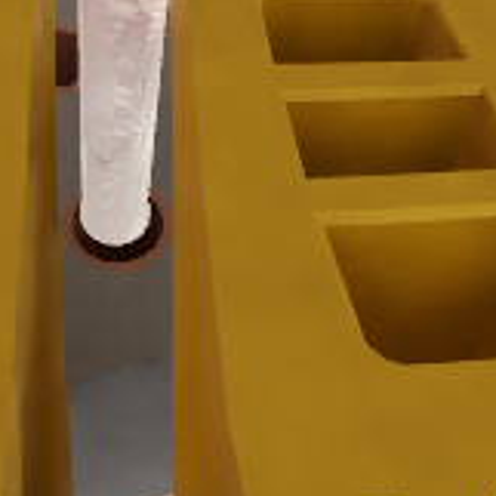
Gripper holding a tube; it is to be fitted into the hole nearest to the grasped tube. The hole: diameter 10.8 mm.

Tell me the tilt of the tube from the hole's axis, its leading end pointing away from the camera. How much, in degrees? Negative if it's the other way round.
9

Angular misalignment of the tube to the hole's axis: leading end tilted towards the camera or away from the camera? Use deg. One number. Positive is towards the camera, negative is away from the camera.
-9

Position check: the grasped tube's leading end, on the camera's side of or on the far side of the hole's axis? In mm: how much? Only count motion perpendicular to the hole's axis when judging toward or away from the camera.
camera's side, 7.7 mm

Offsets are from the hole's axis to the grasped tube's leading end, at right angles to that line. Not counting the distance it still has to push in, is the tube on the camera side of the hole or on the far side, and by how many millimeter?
On the camera side, 7.7 mm.

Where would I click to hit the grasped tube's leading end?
[114, 213]

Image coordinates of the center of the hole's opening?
[117, 223]

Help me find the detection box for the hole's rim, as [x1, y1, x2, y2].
[71, 185, 163, 262]

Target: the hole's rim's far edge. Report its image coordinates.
[116, 185]

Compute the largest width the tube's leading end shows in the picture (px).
70 px

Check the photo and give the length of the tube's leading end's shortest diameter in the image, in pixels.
62 px

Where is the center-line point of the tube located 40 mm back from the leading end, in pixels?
[123, 10]

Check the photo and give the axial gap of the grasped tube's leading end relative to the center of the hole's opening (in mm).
14.6 mm

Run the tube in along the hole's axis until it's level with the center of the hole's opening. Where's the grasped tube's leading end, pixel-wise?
[116, 279]
